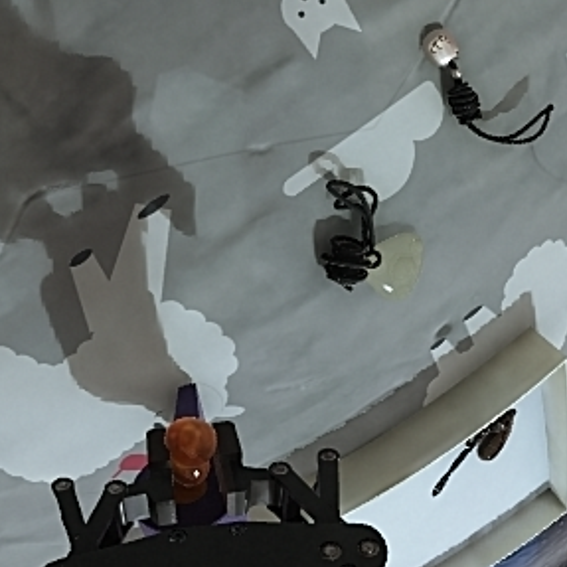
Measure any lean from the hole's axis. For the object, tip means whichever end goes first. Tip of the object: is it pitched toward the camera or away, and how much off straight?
Away, 8°

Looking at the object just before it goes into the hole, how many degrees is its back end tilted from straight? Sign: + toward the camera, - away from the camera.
+8°

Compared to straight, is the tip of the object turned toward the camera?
No

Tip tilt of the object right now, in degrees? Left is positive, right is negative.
+10°

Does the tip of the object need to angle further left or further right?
Further right

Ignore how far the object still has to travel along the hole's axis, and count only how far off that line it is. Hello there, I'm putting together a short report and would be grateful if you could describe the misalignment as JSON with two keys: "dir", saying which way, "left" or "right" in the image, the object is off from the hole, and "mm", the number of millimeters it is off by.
{"dir": "right", "mm": 2}

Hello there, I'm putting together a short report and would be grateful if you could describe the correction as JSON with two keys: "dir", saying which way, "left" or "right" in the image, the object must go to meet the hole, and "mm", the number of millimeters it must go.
{"dir": "left", "mm": 2}

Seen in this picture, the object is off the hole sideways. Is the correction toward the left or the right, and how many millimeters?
Toward the left, 2 mm
